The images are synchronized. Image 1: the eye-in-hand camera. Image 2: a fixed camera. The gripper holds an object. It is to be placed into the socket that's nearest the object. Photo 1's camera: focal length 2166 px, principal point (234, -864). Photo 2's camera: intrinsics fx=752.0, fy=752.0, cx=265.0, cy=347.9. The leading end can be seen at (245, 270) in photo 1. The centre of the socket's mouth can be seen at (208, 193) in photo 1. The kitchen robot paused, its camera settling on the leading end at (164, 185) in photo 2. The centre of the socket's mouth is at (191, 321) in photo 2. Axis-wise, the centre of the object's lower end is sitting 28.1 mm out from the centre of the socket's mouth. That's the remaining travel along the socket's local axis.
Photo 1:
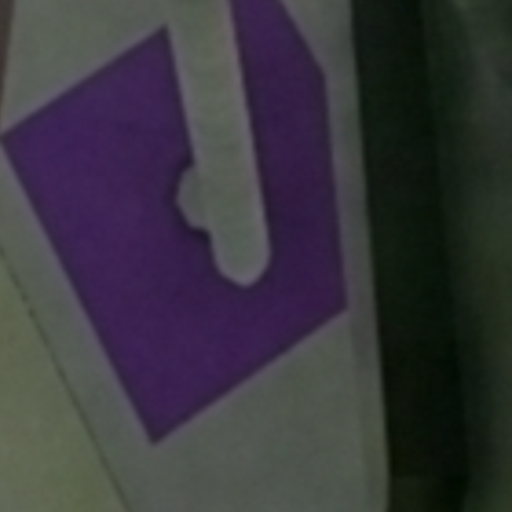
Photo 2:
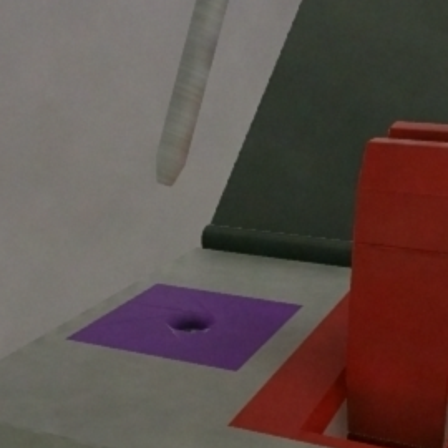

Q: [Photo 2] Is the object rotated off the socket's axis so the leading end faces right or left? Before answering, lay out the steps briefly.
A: Leading end at (164, 185)
20 mm back along its center line: (195, 63)
If it were straight, that would be at (159, 56)
The difference has a component of 36.8 px right
At about 6.36 px/mm, that's 36.8 / 6.36 = 5.8 mm
Its tail end leans asin(5.8 / 20) = 17° that way, so its leading end points left
Answer: left

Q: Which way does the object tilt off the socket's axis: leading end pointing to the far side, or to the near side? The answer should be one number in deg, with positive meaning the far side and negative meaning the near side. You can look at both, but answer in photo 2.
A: -11

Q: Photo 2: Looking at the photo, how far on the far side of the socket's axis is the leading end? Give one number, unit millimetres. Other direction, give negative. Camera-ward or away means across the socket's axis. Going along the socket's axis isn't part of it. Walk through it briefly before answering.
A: Leading end at (164, 185), socket at (191, 321)
Gap along the axis ≈ 28.1 mm
Pushed straight in, it lands at (170, 340)
Its miss has a component of 18.7 px to the near side
Scale that way ≈ 2.05 px/mm
Offset = 18.7 / 2.05 = 9.1 mm
Answer: -9.1

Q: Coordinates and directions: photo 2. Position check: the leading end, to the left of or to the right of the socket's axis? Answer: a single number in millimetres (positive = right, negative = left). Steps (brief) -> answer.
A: Leading end at (164, 185), socket at (191, 321)
Gap along the axis ≈ 28.1 mm
Pushed straight in, it lands at (170, 340)
Its miss has a component of 21.3 px left
Scale that way ≈ 5.38 px/mm
Offset = 21.3 / 5.38 = 4.0 mm
Answer: -4.0
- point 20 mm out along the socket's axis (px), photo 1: (191, 181)
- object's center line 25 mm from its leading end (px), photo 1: (223, 151)
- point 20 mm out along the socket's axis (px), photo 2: (188, 219)
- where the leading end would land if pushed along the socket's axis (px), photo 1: (263, 277)
